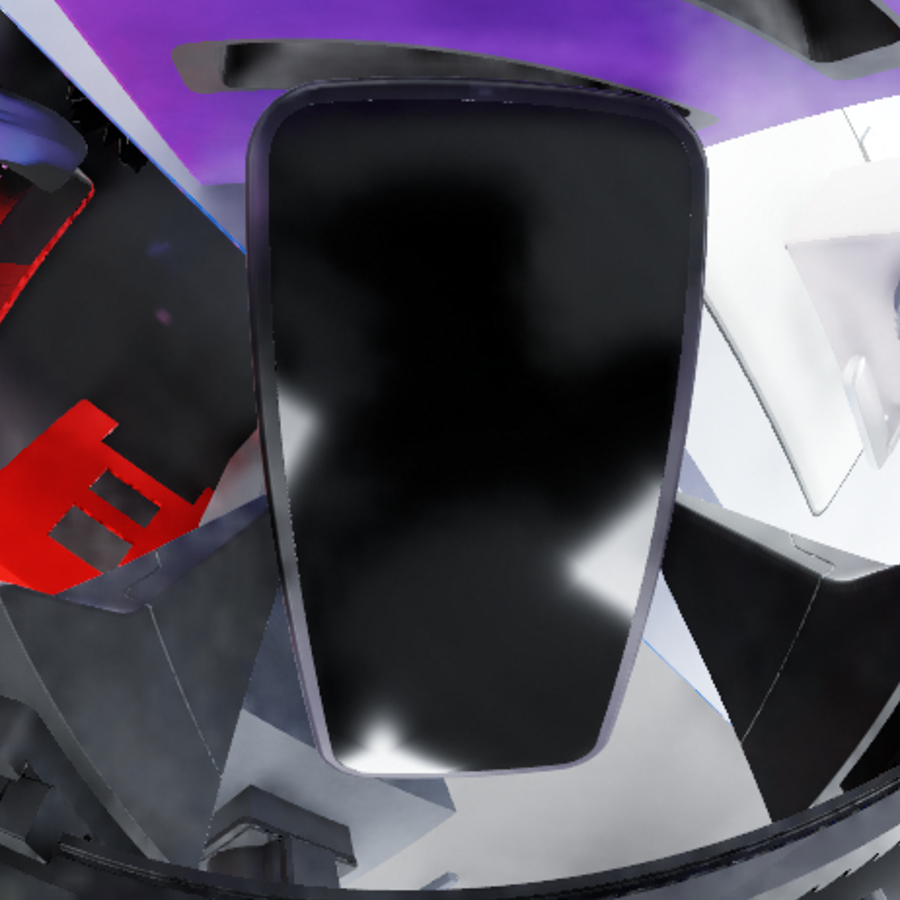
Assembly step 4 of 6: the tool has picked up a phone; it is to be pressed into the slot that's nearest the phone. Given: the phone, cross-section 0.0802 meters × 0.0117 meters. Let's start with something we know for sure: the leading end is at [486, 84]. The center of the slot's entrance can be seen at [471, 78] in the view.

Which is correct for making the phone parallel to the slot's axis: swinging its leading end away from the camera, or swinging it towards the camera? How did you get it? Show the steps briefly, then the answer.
If it were straight, the phone would be seen about 64° from end-on
It's seen about 71° from end-on
Its rear end leans 71 - 64 = 7° away from the camera, so its leading end points towards the camera
So: away
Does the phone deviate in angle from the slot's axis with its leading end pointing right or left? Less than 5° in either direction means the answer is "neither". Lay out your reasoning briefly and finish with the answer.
Leading end at [486, 84]
50 mm back along its center line: [481, 366]
If it were straight, that would be at [483, 371]
The difference has a component of 0.8 px left
At about 5.86 px/mm, that's 0.8 / 5.86 = 0.1 mm
Its rear end leans asin(0.1 / 50) = 0° that way
So: neither
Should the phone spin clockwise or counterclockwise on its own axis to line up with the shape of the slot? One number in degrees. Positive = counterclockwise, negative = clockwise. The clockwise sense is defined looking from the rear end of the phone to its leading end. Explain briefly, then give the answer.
Across its leading end, its midline runs from [293, 89] to [665, 106]
Matched to the slot, that would run from [287, 76] to [646, 114]
So it's rolled about 12° counterclockwise
So: -12
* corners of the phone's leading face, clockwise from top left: [285, 79], [678, 99], [653, 113], [300, 97]
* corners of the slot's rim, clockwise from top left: [209, 45], [698, 112], [647, 134], [224, 89]
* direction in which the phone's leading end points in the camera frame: [0.01, -0.94, -0.33]
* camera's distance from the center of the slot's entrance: 9.8 cm
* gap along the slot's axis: 1.7 mm
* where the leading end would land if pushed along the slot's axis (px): [486, 76]
